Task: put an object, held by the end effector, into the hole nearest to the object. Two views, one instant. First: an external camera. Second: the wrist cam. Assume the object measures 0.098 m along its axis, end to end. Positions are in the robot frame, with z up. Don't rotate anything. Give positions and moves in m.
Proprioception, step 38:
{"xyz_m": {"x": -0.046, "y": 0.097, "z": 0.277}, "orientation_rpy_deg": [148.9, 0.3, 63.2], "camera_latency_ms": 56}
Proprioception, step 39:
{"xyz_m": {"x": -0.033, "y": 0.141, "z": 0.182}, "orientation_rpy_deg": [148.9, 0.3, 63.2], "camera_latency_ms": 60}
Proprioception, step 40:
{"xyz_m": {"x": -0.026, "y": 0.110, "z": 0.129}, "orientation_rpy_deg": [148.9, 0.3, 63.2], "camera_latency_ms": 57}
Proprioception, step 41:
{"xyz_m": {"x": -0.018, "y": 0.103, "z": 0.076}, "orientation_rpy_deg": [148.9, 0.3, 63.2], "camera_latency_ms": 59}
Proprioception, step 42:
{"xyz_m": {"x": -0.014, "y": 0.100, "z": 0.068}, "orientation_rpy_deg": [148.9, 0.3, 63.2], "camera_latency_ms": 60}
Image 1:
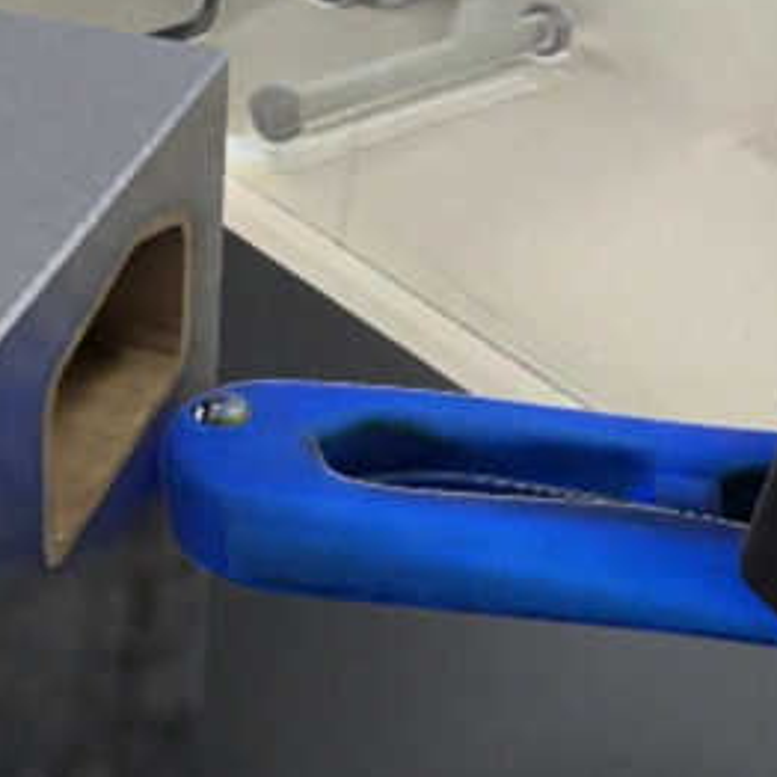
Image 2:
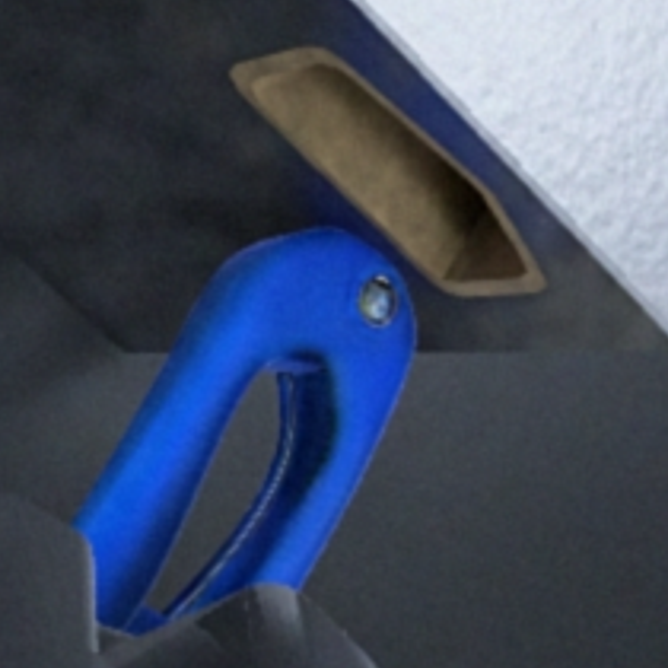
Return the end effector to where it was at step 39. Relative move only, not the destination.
{"x": -0.019, "y": 0.041, "z": 0.114}
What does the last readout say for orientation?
[148.9, 0.3, 63.2]
